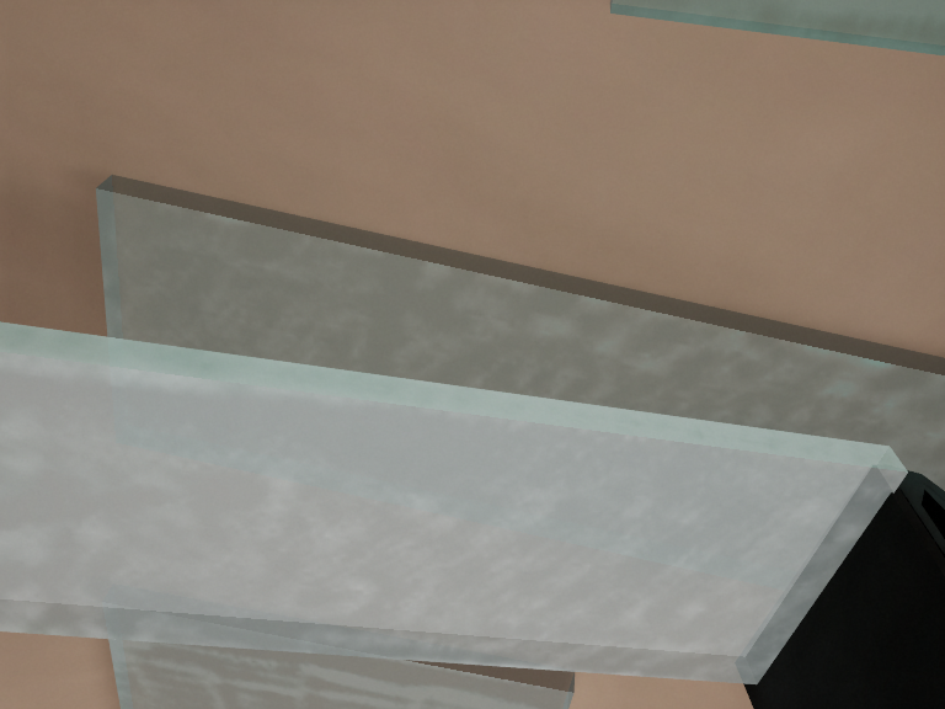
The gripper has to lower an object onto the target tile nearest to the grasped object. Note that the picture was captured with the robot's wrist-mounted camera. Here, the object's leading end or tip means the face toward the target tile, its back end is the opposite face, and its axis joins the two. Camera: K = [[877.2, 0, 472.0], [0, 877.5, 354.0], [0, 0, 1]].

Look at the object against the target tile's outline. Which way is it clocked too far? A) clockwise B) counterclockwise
A
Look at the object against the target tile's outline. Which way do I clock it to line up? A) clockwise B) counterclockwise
B
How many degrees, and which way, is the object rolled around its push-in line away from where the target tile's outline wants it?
4° clockwise.
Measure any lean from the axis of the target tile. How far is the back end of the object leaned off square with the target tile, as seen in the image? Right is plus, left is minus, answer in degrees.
13°
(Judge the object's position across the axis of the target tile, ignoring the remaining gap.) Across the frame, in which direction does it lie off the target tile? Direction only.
left
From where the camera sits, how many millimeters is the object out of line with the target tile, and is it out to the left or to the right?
16.0 mm, to the left
